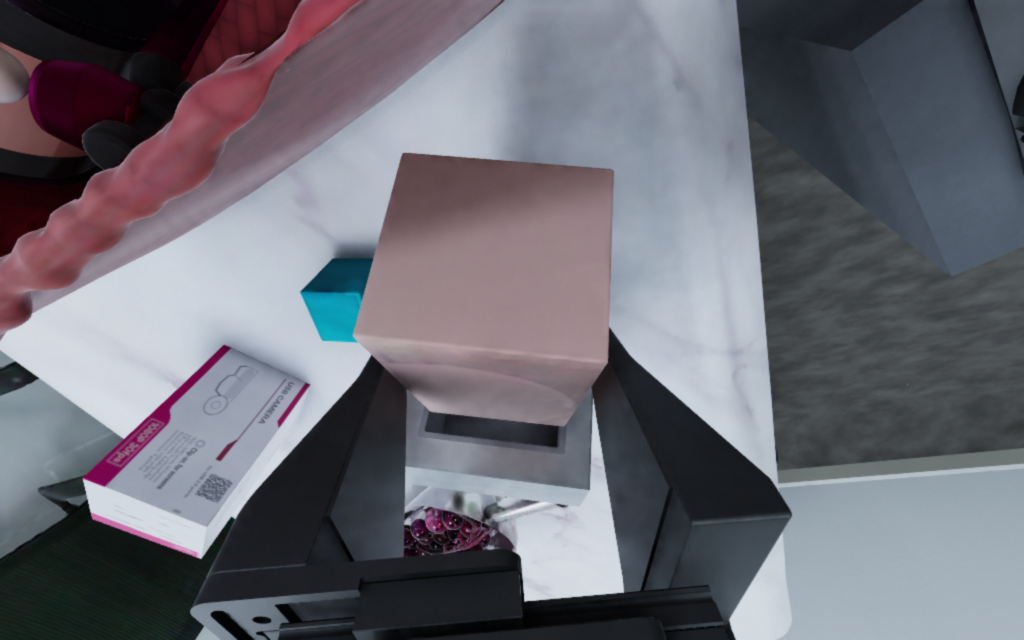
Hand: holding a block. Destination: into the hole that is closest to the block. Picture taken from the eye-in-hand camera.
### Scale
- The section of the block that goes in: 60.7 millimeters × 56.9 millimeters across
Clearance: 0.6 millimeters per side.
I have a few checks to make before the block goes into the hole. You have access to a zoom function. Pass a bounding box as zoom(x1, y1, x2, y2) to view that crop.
zoom(280, 200, 690, 610)
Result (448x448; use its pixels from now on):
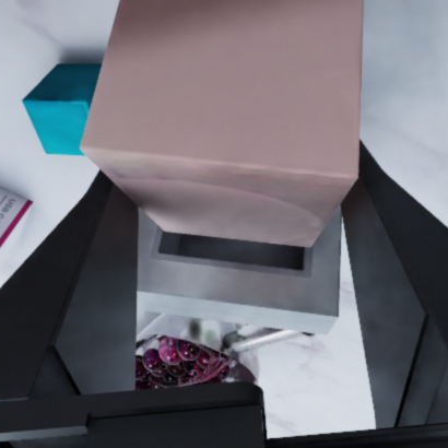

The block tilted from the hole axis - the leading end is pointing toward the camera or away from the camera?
away

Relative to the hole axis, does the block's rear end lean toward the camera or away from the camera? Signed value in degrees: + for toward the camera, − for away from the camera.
9

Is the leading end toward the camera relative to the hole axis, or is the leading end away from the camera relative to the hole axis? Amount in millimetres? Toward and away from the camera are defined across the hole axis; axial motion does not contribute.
away, 5.0 mm

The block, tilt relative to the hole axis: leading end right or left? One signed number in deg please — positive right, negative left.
-1

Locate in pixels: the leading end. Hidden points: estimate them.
(245, 173)

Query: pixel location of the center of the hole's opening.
(240, 197)

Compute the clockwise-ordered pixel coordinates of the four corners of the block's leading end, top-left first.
(186, 106), (319, 119), (311, 248), (163, 231)

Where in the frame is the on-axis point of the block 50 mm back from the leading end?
(241, 128)

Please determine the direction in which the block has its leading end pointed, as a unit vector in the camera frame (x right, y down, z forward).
[0.01, 0.38, 0.93]

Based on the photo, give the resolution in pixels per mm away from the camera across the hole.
2.1

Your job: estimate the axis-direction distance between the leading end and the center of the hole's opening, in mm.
12.7 mm

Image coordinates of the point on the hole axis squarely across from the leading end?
(238, 185)

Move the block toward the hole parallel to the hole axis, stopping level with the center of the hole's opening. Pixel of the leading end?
(246, 185)
